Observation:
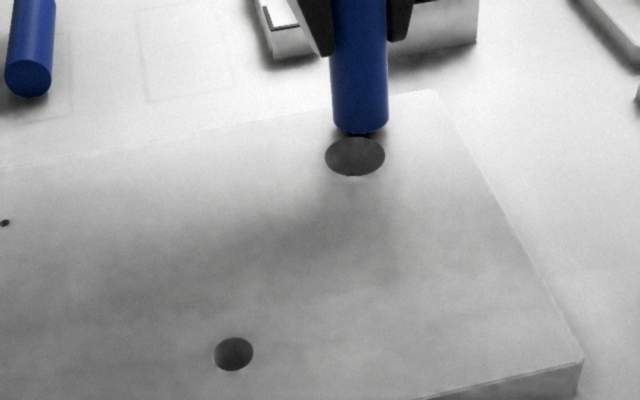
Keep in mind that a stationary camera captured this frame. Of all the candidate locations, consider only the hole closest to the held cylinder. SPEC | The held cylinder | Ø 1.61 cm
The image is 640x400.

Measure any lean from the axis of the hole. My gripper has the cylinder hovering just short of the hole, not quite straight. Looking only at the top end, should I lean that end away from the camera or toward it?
Toward the camera.
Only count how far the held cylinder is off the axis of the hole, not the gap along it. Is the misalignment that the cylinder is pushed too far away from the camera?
Yes
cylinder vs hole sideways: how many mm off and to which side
2.2 mm, right
